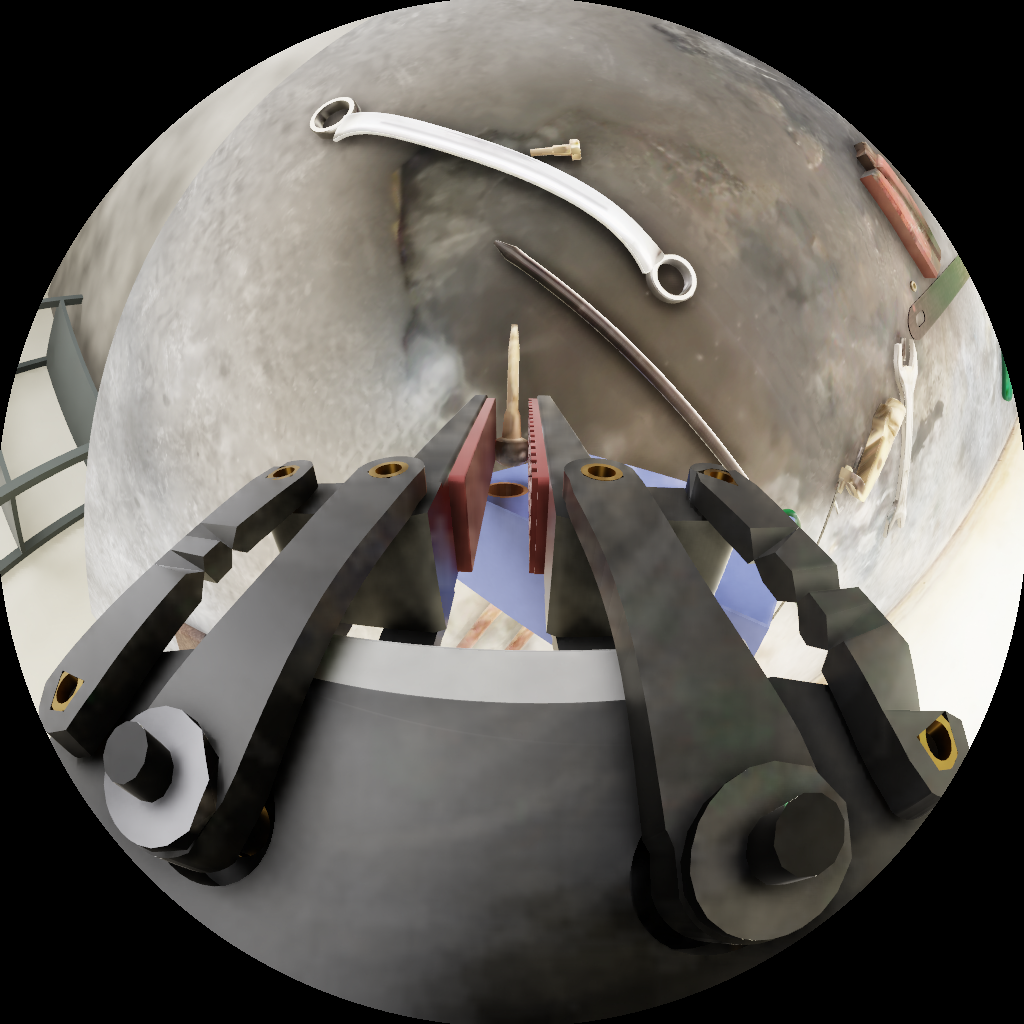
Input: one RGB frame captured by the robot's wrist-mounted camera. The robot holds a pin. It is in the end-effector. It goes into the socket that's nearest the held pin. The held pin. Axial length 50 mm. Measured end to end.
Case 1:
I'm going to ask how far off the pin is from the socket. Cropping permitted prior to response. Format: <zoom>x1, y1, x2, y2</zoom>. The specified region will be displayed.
<zoom>400, 330, 590, 520</zoom>
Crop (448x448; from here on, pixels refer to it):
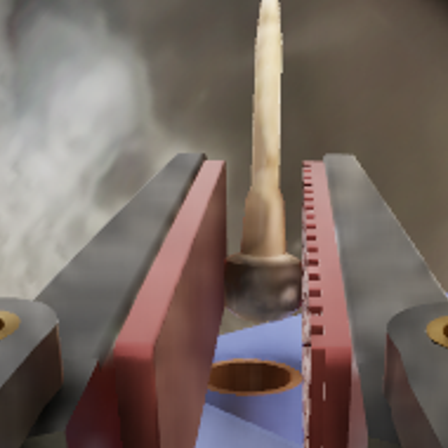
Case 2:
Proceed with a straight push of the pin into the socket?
Not yet. Move the pin 2.0 mm left and 2.7 mm toward the camera. Then guide it straight in.
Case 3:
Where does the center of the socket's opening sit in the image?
(247, 376)
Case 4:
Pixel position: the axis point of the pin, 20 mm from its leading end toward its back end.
(265, 187)
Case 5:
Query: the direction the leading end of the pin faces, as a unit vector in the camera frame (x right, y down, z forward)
[-0.03, 0.92, 0.40]
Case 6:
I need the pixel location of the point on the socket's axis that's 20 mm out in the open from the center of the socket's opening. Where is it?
(249, 247)
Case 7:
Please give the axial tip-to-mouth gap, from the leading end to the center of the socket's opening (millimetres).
8.6
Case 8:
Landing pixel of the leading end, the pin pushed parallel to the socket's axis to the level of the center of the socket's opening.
(261, 370)
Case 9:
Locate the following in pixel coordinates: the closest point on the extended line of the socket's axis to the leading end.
(248, 322)
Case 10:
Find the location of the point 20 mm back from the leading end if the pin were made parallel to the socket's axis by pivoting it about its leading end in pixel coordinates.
(263, 187)
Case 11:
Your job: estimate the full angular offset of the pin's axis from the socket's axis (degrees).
1
